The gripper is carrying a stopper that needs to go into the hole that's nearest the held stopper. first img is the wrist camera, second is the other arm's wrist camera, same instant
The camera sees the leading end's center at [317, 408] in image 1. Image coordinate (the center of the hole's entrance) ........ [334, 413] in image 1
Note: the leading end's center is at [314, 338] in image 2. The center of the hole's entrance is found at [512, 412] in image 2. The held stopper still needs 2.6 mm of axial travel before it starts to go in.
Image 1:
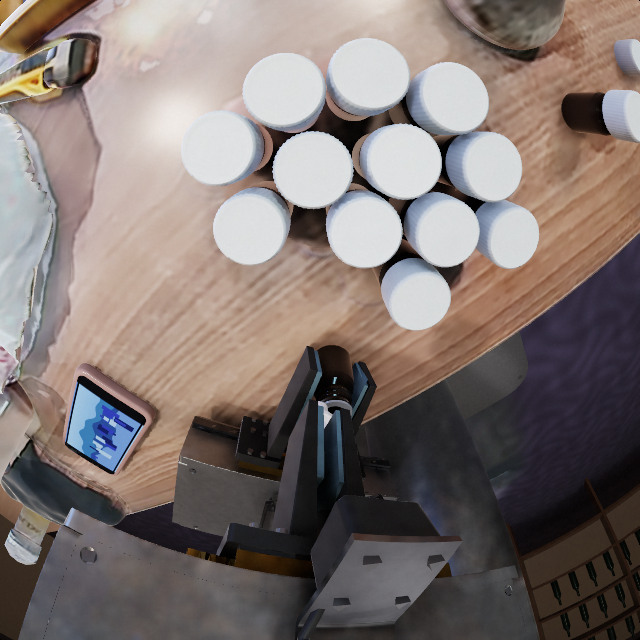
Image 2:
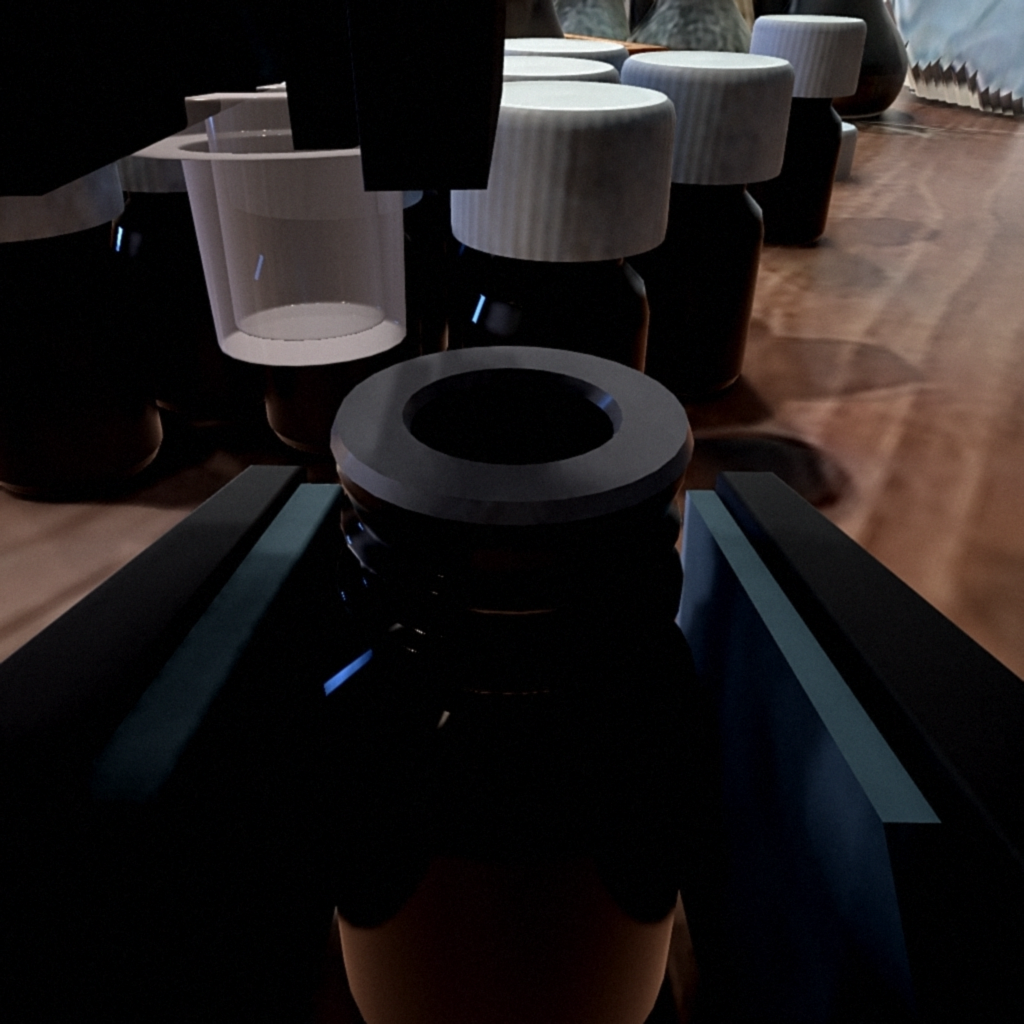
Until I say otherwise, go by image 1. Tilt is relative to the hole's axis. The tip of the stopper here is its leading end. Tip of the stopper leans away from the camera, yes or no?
Yes
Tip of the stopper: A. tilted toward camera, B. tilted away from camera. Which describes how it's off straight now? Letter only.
B
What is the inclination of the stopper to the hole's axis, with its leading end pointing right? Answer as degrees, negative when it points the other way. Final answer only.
-1
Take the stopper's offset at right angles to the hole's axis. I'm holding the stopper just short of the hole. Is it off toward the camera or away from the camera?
It's off toward the camera.
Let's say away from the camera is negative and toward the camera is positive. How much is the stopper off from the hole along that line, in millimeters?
+7.5 mm
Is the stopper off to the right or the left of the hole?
It's off to the left.
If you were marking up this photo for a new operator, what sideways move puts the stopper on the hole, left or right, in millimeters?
Right, 8.6 mm
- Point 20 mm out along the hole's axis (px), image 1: [336, 444]
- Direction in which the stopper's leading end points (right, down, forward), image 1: [-0.02, -0.44, 0.90]
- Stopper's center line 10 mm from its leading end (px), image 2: [292, 142]
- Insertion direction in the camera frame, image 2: [-0.01, 0.85, 0.53]
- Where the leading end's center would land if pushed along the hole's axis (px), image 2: [319, 382]
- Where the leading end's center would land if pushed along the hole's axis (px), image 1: [317, 404]
